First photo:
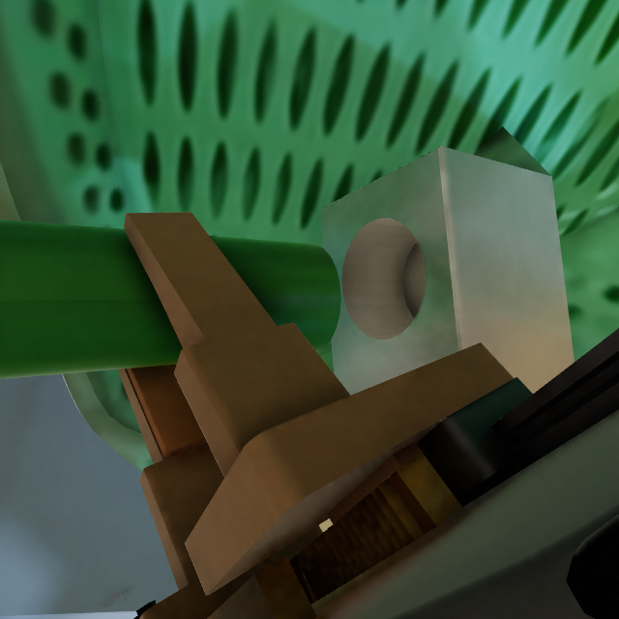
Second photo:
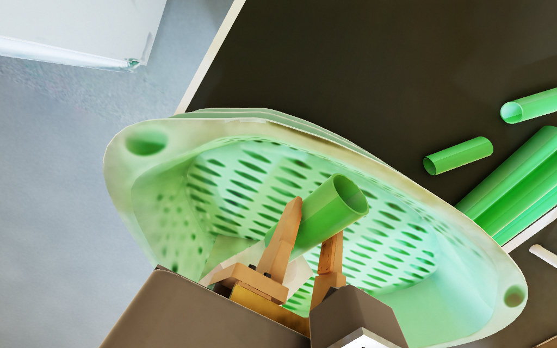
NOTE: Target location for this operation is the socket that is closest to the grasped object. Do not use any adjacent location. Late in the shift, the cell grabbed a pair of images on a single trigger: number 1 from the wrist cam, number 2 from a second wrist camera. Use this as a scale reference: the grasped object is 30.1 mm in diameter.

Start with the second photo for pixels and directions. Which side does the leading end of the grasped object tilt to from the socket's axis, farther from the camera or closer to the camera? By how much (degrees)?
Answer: Closer, 0.7 deg

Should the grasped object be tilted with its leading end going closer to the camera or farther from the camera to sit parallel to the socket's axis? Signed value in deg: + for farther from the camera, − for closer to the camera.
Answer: 0.7

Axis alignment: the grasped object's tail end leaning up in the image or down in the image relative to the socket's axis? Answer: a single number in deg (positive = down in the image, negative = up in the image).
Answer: -1.0

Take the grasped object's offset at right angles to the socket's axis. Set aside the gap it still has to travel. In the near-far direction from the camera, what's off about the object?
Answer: It's too near the camera.
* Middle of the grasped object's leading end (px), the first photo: (308,298)
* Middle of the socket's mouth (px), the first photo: (378,279)
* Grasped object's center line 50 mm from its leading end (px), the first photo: (113,299)
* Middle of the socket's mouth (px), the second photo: (281,263)
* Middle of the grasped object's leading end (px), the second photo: (280,244)
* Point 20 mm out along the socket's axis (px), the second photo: (295,254)
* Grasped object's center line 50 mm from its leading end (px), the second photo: (321,214)
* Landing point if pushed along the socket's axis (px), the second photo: (270,251)
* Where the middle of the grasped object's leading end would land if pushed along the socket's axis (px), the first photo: (351,297)

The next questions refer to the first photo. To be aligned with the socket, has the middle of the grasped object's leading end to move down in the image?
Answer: No

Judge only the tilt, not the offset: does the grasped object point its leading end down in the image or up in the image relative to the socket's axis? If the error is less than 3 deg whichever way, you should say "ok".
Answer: ok

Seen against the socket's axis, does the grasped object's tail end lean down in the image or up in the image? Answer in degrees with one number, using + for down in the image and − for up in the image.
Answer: -0.6
